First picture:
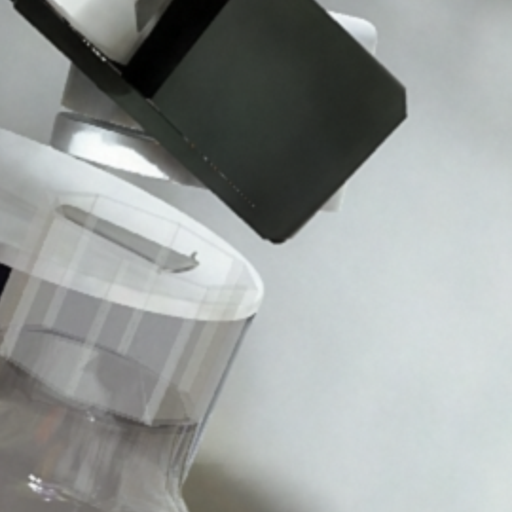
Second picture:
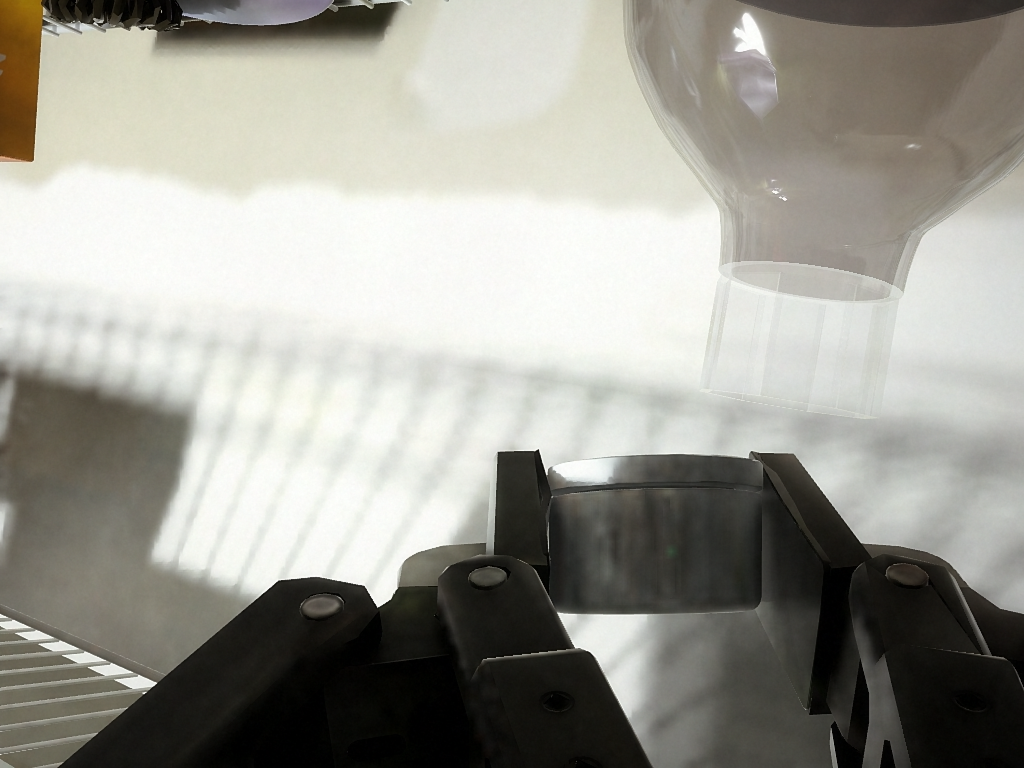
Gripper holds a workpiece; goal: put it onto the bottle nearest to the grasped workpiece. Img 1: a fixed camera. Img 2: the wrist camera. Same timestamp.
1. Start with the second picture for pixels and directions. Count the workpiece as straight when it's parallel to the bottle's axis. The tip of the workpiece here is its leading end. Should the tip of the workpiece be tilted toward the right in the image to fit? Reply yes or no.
yes
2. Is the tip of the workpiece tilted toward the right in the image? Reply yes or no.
no
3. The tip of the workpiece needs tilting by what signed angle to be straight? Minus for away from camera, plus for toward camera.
+6.8°
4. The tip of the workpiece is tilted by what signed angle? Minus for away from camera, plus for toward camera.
-6.8°
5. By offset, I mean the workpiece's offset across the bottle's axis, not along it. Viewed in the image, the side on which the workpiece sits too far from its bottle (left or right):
Left
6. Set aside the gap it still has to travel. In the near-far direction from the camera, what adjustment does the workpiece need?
Move it farther from the camera.
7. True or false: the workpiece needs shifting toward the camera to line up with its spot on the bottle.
False
